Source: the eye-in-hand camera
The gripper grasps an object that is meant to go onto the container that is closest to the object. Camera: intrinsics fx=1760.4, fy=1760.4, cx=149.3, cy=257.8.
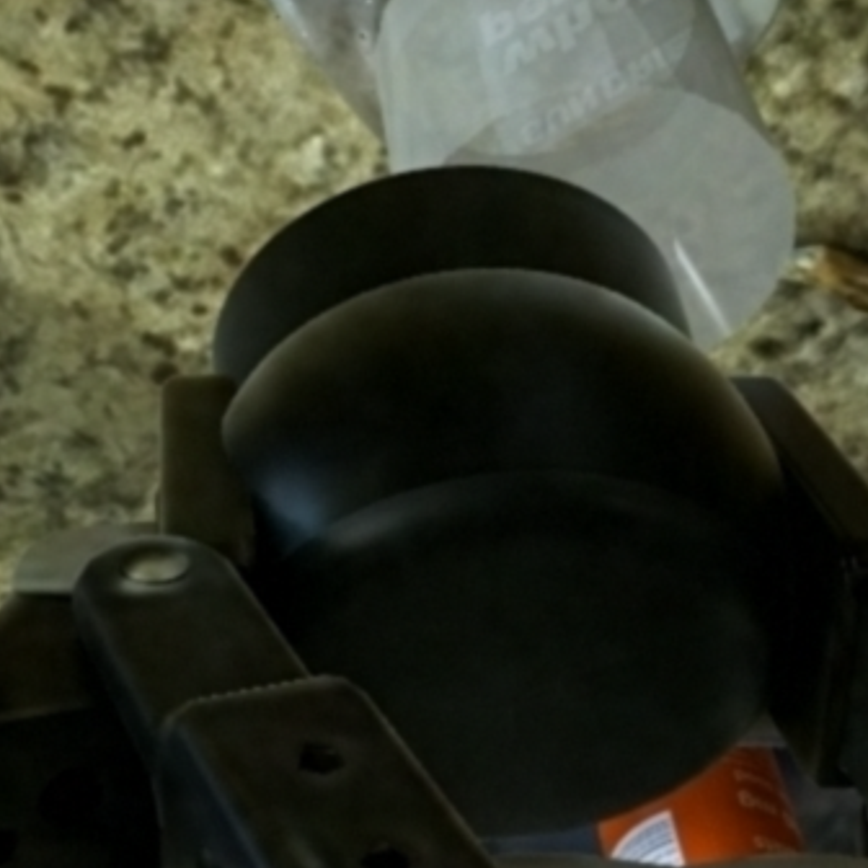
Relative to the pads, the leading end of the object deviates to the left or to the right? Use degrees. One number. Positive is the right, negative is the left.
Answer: 0
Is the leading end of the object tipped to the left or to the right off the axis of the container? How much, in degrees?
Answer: left, 1°
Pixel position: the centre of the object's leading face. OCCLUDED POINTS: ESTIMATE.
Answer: x=444, y=355
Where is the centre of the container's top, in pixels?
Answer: x=597, y=247
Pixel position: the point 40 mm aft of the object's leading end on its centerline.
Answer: x=504, y=667
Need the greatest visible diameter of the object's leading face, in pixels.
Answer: 473 px
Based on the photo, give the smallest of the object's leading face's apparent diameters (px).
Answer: 352 px
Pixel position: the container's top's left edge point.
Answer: x=405, y=289
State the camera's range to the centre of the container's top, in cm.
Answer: 19.7 cm
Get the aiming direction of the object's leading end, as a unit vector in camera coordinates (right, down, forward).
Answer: [0.01, -0.61, 0.79]
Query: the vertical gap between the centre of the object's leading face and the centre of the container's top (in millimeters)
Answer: 16 mm
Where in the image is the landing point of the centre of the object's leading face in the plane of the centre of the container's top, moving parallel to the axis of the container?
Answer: x=428, y=258
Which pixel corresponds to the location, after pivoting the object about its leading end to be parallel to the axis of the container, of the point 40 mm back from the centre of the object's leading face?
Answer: x=496, y=669
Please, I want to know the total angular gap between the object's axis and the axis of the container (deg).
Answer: 1°
